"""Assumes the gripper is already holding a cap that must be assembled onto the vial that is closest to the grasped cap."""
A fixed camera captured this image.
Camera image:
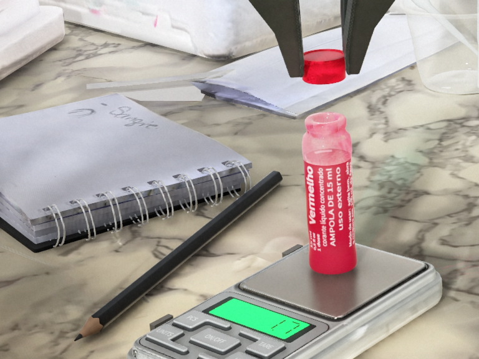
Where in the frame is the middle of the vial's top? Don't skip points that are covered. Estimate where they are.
(325, 118)

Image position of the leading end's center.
(324, 78)

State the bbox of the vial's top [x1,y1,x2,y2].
[304, 111, 346, 124]

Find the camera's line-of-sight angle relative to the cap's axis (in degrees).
74.0 deg

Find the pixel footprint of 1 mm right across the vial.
2.7

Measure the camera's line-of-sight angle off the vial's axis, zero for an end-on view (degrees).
71.0 deg

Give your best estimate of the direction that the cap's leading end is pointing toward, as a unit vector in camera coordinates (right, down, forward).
[0.07, 0.94, 0.34]

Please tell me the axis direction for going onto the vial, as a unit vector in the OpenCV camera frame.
[0.07, 0.93, 0.36]

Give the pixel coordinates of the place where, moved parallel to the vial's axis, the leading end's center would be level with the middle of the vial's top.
(326, 122)

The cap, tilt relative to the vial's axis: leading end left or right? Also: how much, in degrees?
right, 0.1 deg

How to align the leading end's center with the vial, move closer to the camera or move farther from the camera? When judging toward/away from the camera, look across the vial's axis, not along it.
farther

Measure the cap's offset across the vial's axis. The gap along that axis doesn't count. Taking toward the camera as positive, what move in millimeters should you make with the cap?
-5 mm

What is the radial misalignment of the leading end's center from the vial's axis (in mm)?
5 mm

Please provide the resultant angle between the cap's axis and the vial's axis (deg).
1.4 deg
